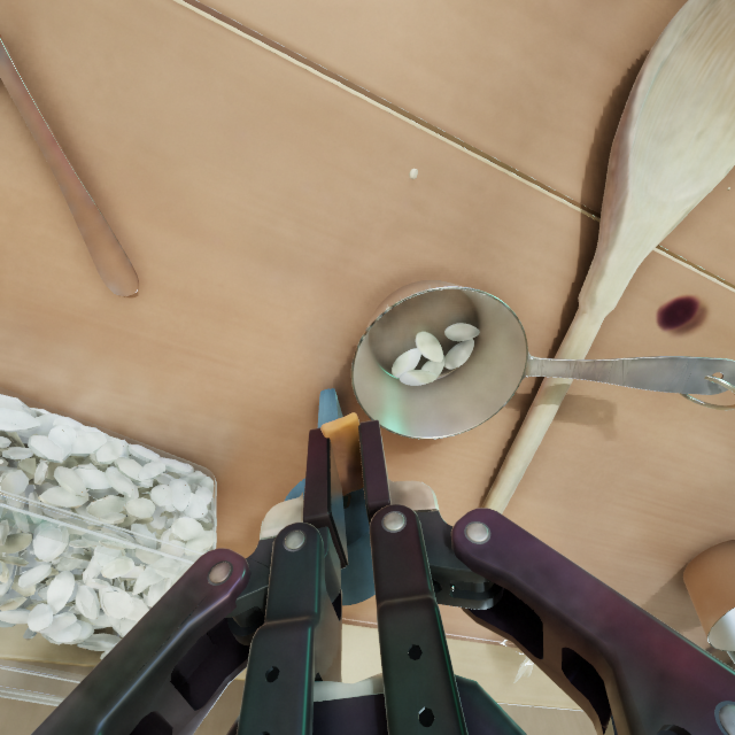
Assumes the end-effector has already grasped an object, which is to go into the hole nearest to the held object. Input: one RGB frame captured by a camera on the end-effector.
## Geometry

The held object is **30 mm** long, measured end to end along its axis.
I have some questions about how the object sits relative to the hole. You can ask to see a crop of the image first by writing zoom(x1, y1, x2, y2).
zoom(270, 390, 430, 550)
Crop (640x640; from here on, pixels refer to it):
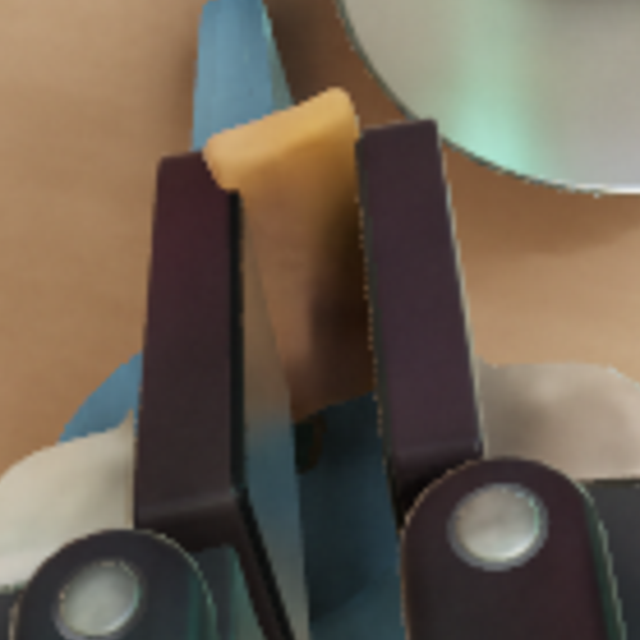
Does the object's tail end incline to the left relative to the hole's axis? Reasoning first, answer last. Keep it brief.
Leading end at (336, 398)
20 mm back along its center line: (300, 216)
If it were straight, that would be at (283, 230)
The difference has a component of 20.4 px to the right
At about 12.47 px/mm, that's 20.4 / 12.47 = 1.6 mm
Its tail end leans asin(1.6 / 20) = 5° that way, so its leading end points to the left
So: No
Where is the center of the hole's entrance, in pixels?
(241, 460)
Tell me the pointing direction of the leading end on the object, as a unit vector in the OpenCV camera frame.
[0.13, 0.87, 0.48]
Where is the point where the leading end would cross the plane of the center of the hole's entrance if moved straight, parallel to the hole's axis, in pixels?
(347, 431)
